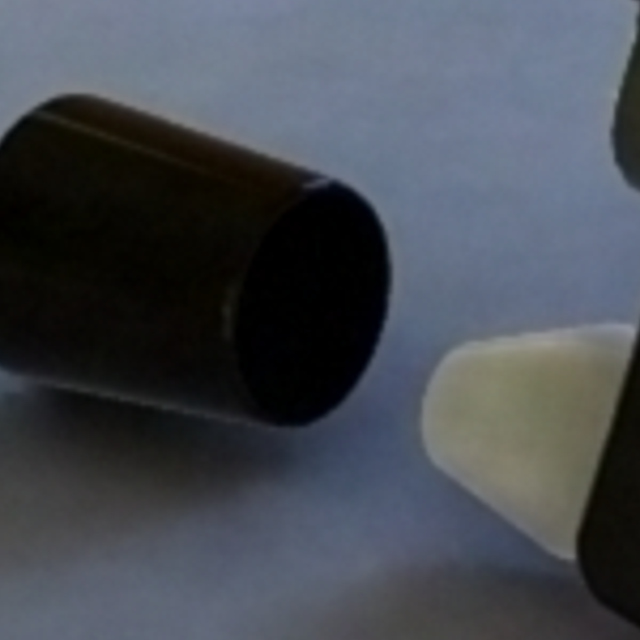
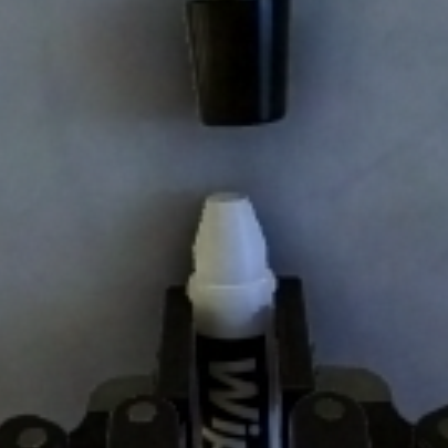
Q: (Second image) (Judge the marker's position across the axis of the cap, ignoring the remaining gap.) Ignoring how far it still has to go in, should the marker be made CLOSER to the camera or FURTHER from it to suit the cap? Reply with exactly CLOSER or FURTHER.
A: CLOSER

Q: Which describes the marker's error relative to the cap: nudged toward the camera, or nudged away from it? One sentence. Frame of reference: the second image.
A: It's nudged away from the camera.

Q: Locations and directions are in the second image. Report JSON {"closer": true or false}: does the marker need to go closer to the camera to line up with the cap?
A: {"closer": true}

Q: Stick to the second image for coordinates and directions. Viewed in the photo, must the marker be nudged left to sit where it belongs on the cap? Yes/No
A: No

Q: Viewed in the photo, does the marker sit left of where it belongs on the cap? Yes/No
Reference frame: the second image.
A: Yes
